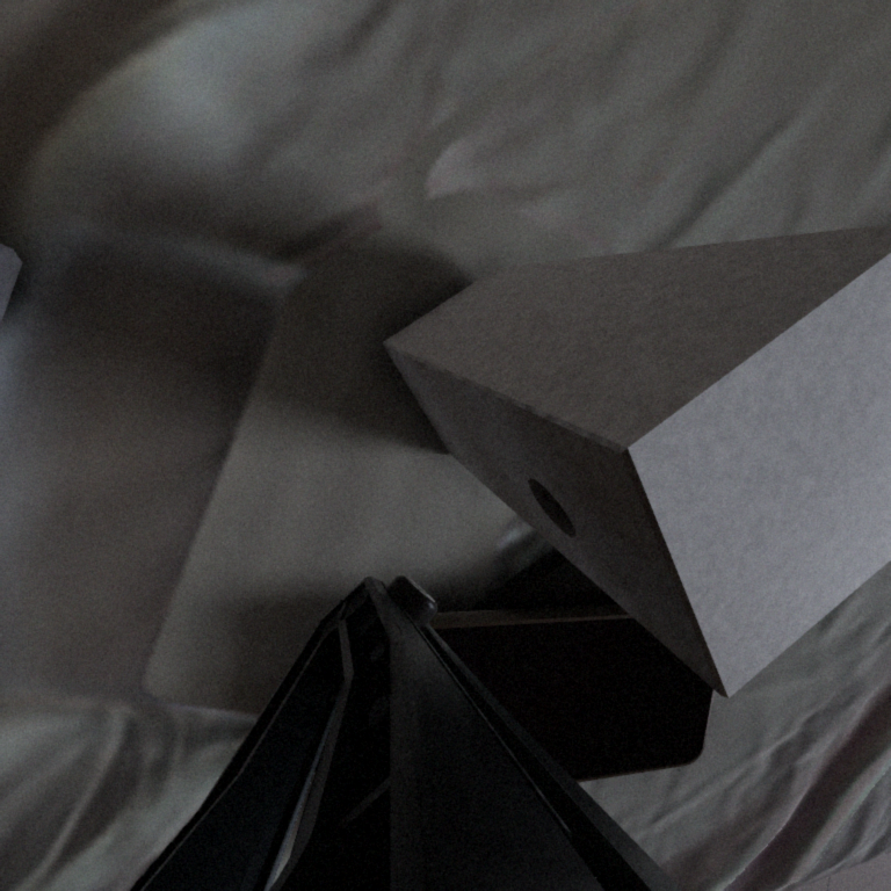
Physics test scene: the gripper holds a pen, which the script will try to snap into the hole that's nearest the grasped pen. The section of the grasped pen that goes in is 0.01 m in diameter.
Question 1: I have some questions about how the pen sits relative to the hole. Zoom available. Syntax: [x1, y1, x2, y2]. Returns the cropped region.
[340, 380, 650, 690]
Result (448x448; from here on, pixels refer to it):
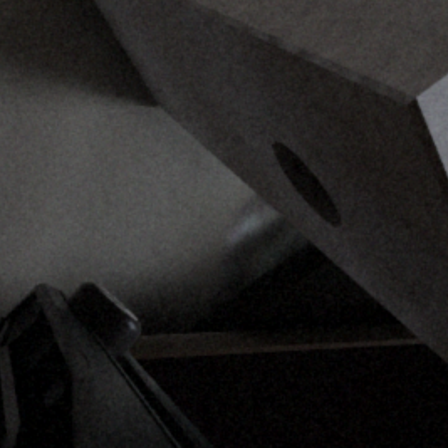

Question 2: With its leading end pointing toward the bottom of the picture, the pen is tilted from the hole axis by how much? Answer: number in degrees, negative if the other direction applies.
-15

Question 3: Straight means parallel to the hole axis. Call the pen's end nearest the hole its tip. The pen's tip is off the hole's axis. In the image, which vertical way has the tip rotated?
Up

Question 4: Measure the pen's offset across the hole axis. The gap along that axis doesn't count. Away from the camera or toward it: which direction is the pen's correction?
Away from the camera.

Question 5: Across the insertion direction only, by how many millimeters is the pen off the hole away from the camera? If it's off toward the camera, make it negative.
-2 mm

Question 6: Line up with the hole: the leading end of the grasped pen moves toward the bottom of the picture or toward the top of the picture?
down

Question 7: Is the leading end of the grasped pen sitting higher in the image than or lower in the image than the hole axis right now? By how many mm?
higher, 2 mm
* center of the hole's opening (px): (305, 184)
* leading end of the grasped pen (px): (116, 301)
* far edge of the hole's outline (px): (296, 190)
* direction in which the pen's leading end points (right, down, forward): [0.64, -0.74, 0.18]
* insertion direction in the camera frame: [0.81, -0.57, 0.12]
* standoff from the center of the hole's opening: 29 mm
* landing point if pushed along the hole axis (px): (297, 167)
